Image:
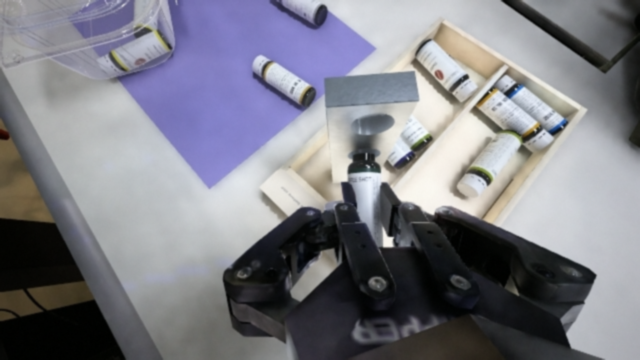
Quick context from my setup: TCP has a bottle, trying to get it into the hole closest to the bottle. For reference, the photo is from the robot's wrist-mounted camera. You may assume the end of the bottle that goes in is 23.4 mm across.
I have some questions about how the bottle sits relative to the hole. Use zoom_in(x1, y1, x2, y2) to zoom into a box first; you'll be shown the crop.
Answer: zoom_in(310, 130, 420, 240)
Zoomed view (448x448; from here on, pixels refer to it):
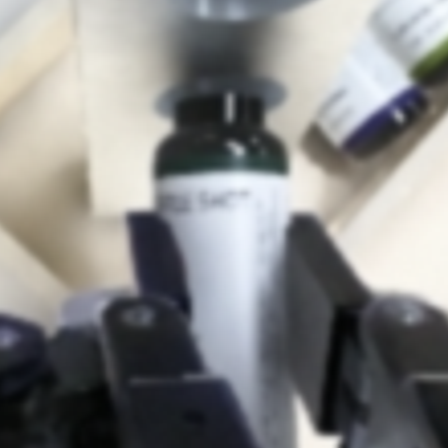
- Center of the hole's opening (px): (219, 101)
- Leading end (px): (218, 103)
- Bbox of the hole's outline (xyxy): [153, 74, 287, 124]
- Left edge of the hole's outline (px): (153, 108)
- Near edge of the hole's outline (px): (217, 75)
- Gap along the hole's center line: 2 mm
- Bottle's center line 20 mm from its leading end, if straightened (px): (227, 212)
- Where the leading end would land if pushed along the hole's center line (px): (217, 94)

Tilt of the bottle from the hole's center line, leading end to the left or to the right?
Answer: Right

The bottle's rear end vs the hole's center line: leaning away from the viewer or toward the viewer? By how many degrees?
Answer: Away, 9°

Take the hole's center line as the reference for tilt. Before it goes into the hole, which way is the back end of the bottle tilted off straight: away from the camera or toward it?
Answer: The back end is tilted 9° away from the camera.

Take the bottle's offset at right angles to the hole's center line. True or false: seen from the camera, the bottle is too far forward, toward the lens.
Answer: True
